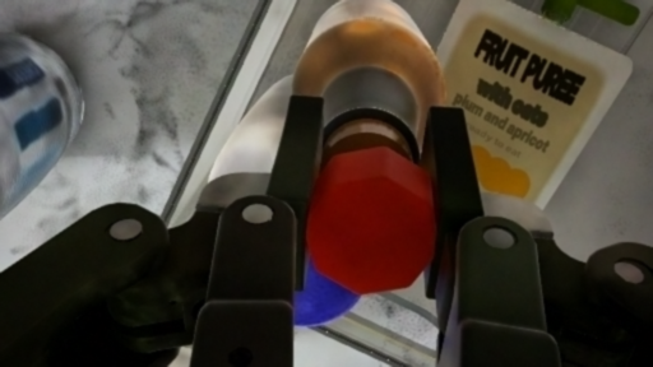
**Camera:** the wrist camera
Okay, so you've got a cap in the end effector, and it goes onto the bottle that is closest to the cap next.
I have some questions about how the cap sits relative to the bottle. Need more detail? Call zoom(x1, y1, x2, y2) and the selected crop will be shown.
zoom(270, 70, 470, 270)
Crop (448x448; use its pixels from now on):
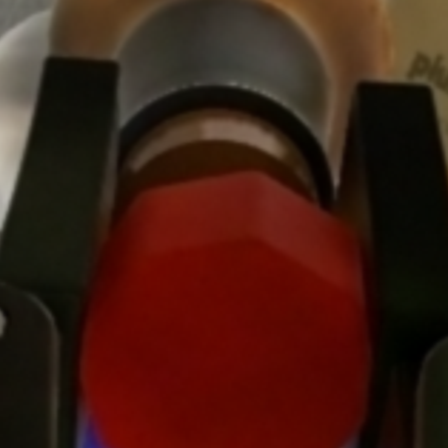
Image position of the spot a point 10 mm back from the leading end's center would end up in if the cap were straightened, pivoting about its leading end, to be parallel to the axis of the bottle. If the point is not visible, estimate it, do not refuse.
(230, 351)
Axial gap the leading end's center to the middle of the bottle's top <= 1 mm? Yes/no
no
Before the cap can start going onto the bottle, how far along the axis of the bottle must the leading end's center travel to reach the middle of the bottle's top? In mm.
13.3 mm
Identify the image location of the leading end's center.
(227, 303)
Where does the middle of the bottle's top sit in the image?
(215, 242)
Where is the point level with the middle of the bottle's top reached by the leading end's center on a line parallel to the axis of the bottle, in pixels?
(224, 248)
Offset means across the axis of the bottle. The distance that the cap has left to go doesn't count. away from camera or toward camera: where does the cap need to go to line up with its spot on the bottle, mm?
toward camera, 0.6 mm
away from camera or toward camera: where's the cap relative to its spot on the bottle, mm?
away from camera, 0.6 mm
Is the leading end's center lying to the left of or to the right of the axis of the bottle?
right
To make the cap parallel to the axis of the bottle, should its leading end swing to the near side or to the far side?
far side
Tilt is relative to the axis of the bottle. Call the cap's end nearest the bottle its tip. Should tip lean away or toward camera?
away
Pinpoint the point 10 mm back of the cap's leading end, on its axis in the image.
(227, 358)
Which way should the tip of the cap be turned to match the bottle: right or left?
Left
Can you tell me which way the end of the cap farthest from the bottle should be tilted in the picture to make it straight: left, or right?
Right
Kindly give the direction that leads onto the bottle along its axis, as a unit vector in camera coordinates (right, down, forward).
[0.04, -0.35, 0.94]
